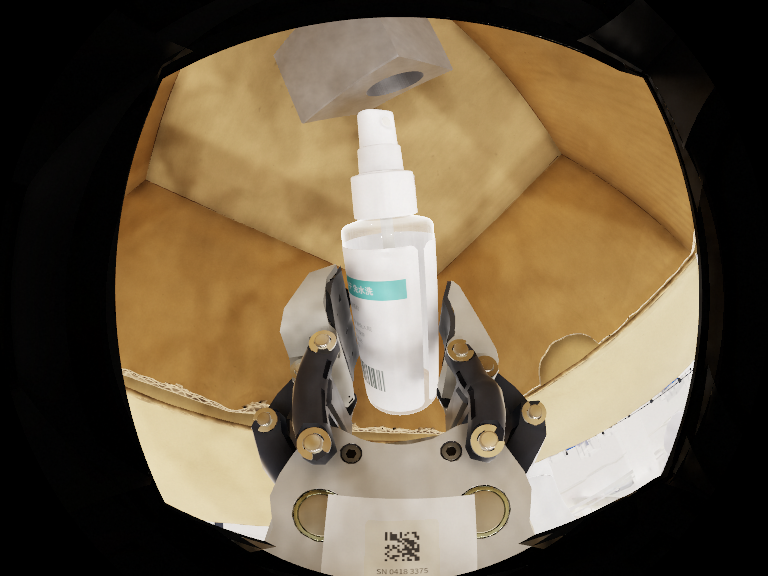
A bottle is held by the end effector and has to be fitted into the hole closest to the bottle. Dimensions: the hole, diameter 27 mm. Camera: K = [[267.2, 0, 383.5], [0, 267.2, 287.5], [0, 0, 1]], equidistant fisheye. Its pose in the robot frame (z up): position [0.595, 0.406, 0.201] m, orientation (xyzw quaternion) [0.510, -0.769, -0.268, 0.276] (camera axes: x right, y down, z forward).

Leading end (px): (374, 112)
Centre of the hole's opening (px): (395, 84)
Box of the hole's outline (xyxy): [366, 71, 423, 96]
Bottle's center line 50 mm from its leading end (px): (387, 227)
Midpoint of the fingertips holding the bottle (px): (395, 289)
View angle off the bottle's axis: 72°
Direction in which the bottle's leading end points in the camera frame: [-0.10, -0.93, -0.34]
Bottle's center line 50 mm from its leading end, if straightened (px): (416, 219)
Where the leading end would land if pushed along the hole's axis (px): (364, 89)

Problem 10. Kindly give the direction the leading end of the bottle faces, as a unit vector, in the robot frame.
[0.87, -0.26, -0.42]

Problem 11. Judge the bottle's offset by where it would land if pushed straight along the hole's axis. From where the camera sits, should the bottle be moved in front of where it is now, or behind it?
behind

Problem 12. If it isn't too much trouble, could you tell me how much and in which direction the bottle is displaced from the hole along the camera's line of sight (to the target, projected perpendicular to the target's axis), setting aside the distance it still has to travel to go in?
9.4 mm toward the camera

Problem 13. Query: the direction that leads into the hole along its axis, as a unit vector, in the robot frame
[0.93, 0.00, -0.36]

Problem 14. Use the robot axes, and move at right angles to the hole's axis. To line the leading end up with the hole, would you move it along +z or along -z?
-z

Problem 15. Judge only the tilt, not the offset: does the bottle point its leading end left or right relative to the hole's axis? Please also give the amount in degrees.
Right, 15°

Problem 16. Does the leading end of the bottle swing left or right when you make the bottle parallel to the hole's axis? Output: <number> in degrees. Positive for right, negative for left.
-15

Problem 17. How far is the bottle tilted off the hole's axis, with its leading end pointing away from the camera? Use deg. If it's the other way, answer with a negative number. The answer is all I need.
7

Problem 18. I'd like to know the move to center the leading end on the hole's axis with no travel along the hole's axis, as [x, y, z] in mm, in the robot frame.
[-2.8, -13.9, -7.2]
